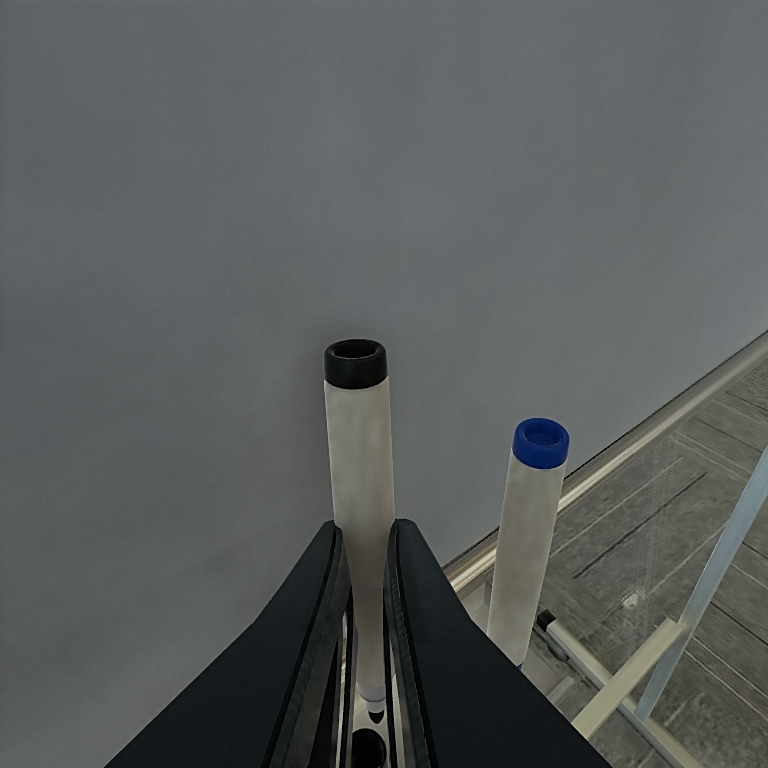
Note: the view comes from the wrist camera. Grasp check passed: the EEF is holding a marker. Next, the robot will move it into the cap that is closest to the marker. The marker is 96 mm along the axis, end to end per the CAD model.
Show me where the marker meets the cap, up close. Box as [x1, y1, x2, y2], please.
[250, 578, 440, 768]
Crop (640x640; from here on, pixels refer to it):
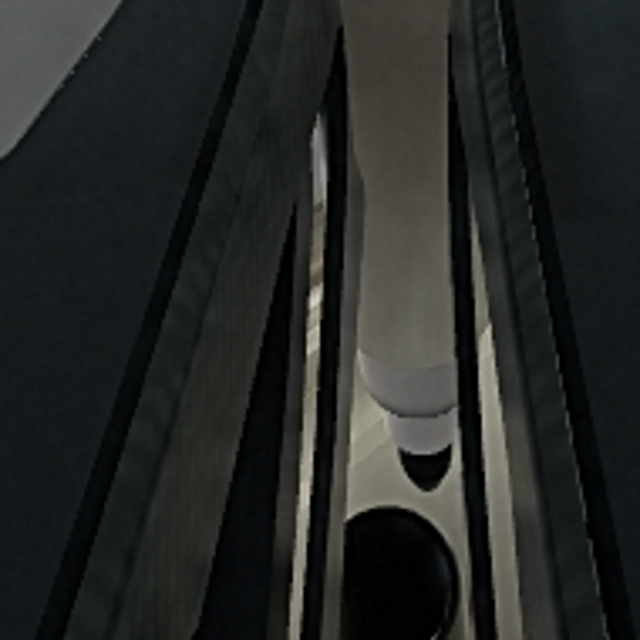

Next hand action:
Tilt the marker's top 10° to the near side, pivoting on its leading end. Move the marker 0.4 cm left and 0.5 cm to the near side. Then guide it straight in.
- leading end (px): (427, 482)
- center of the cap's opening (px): (384, 586)
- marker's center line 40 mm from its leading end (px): (403, 79)
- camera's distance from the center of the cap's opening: 14.9 cm
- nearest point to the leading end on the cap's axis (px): (382, 567)
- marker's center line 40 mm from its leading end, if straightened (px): (403, 181)
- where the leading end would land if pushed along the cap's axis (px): (429, 502)
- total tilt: 10°
